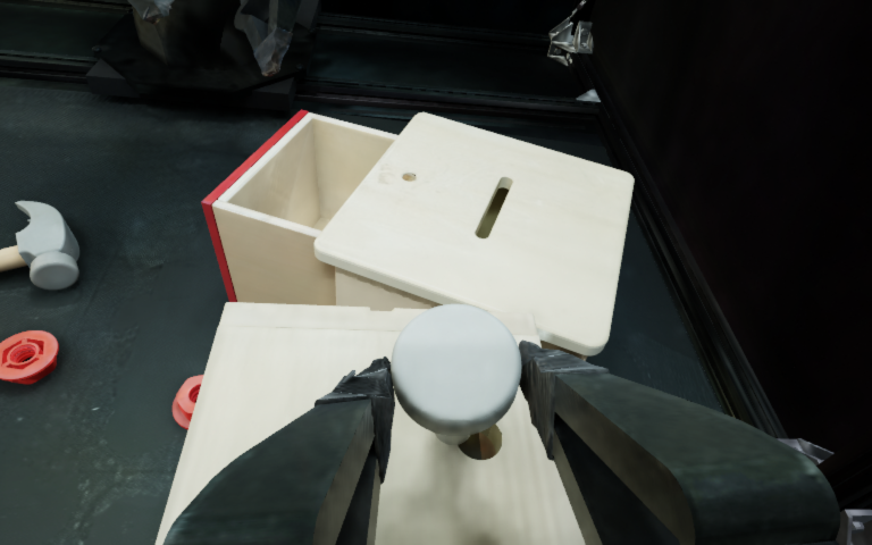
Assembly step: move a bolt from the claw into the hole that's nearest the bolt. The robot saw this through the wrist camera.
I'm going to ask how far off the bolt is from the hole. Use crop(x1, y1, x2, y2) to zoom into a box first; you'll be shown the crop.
crop(350, 310, 570, 530)
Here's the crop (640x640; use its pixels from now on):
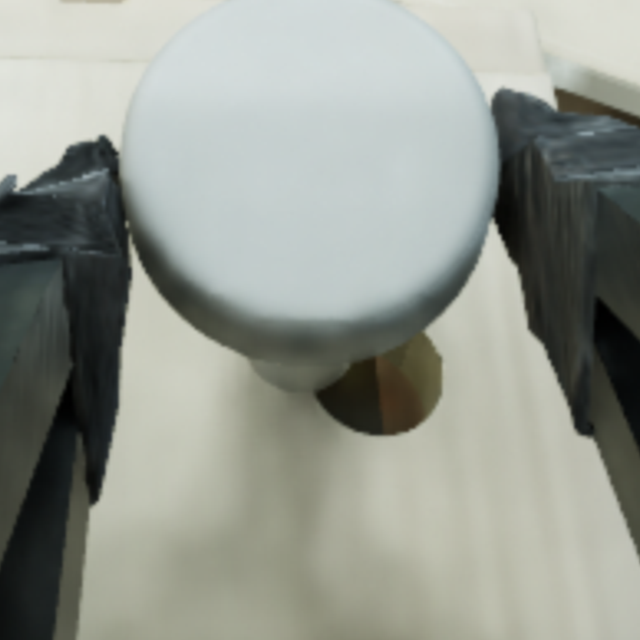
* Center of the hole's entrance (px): (375, 369)
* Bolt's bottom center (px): (299, 334)
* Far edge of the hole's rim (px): (393, 310)
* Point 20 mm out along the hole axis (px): (406, 283)
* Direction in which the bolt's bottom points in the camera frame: [0.01, 0.54, 0.84]
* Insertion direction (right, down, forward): [-0.11, 0.69, 0.72]
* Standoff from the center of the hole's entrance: 3 mm
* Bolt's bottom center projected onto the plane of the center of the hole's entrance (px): (296, 348)
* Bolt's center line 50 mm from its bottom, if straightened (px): (372, 79)
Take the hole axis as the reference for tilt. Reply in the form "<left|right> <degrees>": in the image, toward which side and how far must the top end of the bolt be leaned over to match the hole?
right 3
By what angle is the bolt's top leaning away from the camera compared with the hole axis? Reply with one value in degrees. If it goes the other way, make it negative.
-13
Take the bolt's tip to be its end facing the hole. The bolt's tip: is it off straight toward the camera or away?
Away, by 13°.
